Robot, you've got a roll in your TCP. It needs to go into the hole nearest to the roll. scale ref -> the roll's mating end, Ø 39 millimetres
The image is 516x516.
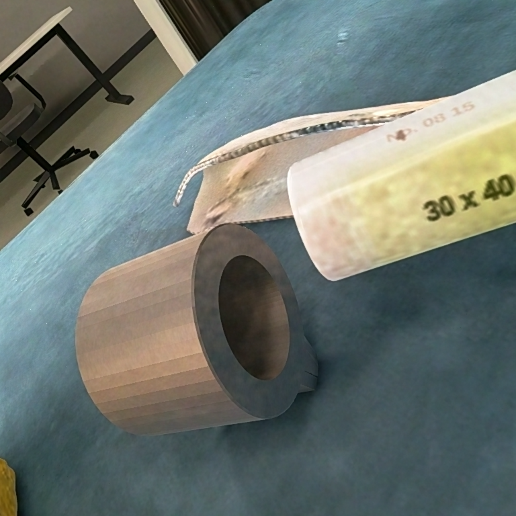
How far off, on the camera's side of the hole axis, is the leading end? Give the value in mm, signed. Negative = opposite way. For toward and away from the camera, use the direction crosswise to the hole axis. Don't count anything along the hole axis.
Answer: 1.8
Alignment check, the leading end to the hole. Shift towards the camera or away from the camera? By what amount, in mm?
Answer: away, 1.8 mm
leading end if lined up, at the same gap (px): (335, 294)
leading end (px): (310, 223)
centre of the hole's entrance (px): (257, 315)
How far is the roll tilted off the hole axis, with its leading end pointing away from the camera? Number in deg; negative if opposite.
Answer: -9
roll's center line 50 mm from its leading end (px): (478, 163)
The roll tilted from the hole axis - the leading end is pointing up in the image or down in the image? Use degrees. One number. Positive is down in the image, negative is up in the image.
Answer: 1
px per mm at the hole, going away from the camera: 1.5
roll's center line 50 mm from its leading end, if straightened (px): (479, 163)
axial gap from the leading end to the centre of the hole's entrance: 29.5 mm
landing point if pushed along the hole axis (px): (234, 251)
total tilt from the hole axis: 9°
